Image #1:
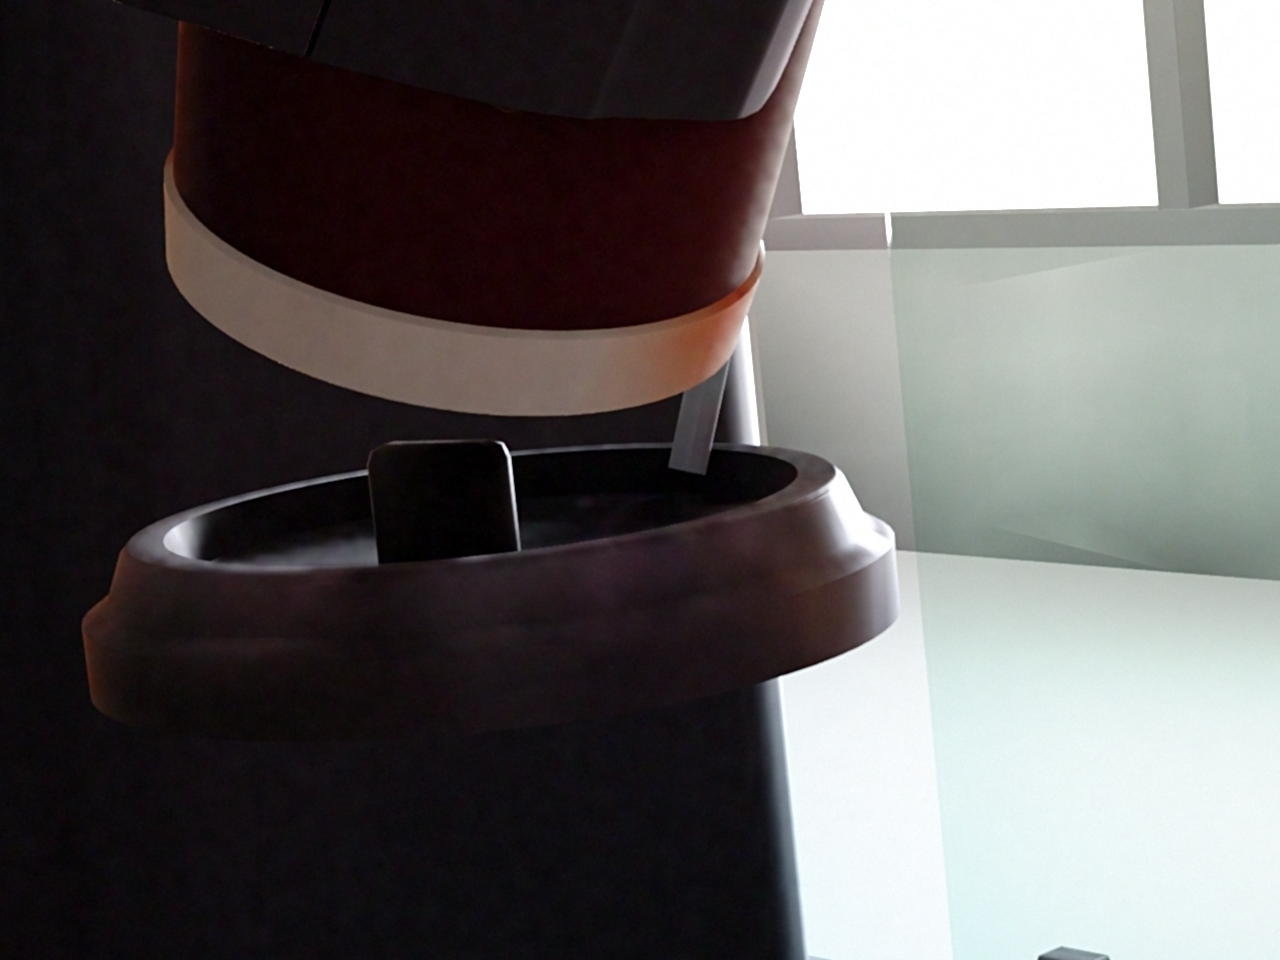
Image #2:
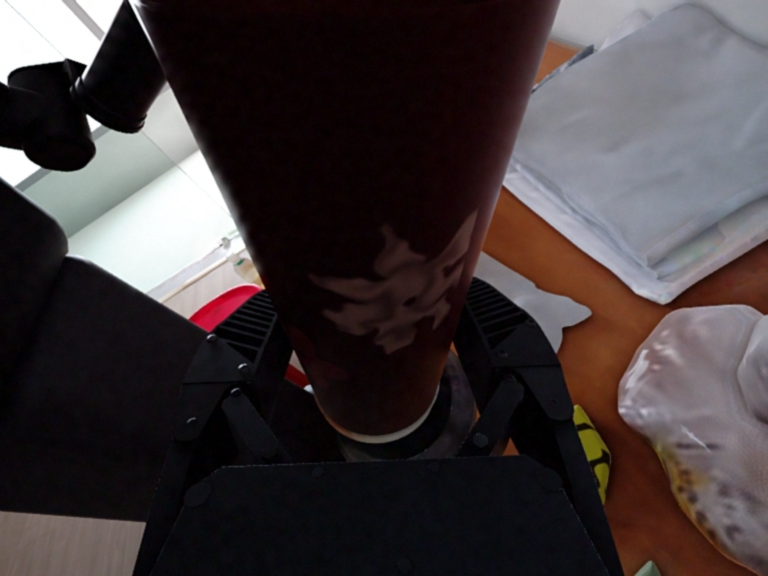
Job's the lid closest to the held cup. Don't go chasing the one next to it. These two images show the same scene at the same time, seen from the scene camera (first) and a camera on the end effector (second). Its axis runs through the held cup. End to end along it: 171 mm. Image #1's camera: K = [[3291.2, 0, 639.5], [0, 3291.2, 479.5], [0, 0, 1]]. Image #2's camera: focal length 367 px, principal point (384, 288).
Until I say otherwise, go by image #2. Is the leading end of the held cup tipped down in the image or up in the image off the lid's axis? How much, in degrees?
7 degrees down

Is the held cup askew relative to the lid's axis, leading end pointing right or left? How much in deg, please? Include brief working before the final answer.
Leading end at (376, 384)
50 mm back along its center line: (373, 328)
If it were straight, that would be at (329, 345)
The difference has a component of 39.3 px right
At about 2.04 px/mm, that's 39.3 / 2.04 = 19.3 mm
Its rear end leans asin(19.3 / 50) = 23° that way, so its leading end points left
Final answer: 23 degrees left

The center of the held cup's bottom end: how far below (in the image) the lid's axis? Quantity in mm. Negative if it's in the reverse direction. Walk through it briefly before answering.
Leading end at (376, 384), lid at (393, 397)
Gap along the axis ≈ 24.2 mm
Pushed straight in, it lands at (393, 398)
Its miss has a component of 0.6 px down in the image
Scale that way ≈ 1.66 px/mm
Offset = 0.6 / 1.66 = 0.4 mm
Final answer: 0.4

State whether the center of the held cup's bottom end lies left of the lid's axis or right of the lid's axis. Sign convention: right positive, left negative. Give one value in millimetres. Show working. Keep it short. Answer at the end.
Leading end at (376, 384), lid at (393, 397)
Gap along the axis ≈ 24.2 mm
Pushed straight in, it lands at (393, 398)
Its miss has a component of 0.3 px left
Scale that way ≈ 1.58 px/mm
Offset = 0.3 / 1.58 = 0.2 mm
Final answer: -0.2
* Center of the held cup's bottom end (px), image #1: (454, 288)
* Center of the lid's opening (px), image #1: (481, 502)
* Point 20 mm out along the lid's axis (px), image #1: (462, 325)
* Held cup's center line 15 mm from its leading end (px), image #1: (473, 164)
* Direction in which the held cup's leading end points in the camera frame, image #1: [-0.16, 0.88, 0.45]
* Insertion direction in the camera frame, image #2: [0.40, 0.54, 0.74]
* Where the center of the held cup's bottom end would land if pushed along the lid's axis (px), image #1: (478, 502)
